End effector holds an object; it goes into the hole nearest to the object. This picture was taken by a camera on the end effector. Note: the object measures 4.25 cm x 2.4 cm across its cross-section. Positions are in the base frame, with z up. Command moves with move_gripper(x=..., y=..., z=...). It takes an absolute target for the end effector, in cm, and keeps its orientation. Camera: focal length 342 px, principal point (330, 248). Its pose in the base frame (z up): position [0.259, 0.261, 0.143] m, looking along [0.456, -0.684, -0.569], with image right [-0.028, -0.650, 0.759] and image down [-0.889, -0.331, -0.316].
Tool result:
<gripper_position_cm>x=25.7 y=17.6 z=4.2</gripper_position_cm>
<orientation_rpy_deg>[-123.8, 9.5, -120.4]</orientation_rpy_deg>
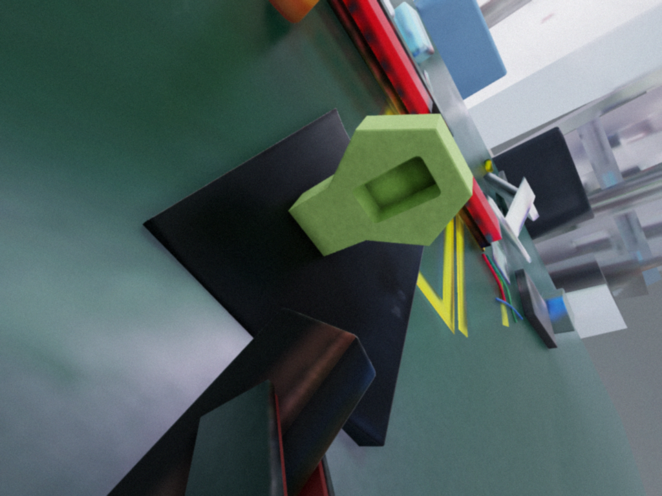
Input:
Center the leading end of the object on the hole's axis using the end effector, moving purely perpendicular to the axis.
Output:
move_gripper(x=26.3, y=18.5, z=6.0)

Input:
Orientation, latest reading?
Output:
[-123.8, 9.5, -120.4]
